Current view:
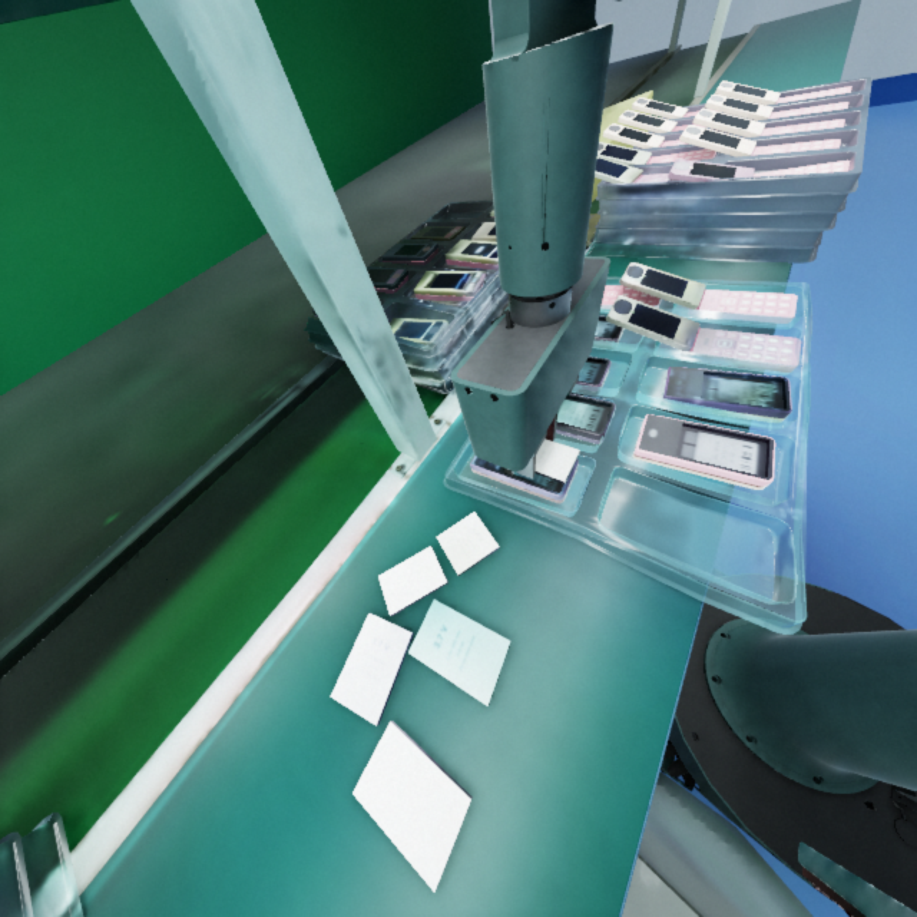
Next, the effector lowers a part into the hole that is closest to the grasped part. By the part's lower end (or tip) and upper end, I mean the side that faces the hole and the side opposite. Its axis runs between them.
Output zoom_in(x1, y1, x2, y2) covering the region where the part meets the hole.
zoom_in(450, 390, 610, 550)
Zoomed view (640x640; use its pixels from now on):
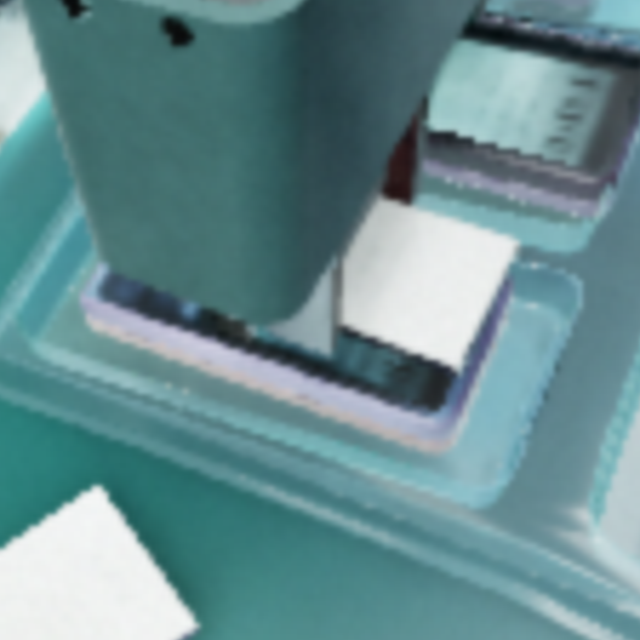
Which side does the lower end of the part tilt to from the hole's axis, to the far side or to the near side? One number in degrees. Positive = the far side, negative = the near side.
-1
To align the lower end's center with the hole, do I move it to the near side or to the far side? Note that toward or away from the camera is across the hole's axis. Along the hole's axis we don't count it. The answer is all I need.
near side
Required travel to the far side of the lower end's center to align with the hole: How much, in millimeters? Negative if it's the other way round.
-4.5
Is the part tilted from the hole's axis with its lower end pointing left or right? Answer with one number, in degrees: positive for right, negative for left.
-2
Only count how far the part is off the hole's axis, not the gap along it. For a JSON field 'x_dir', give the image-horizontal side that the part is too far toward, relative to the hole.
right
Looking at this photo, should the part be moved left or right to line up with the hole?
It should be moved left.
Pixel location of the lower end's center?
(360, 267)
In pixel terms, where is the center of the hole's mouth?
(340, 300)
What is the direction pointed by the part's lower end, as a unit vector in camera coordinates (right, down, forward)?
[0.20, 0.58, 0.79]
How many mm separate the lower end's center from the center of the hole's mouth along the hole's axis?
Hard to tell at this size: roughly 0 to 26 mm. A closer look would settle it.
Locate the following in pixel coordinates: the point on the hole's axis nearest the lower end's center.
(339, 282)
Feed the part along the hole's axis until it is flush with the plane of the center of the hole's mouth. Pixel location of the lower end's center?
(360, 286)
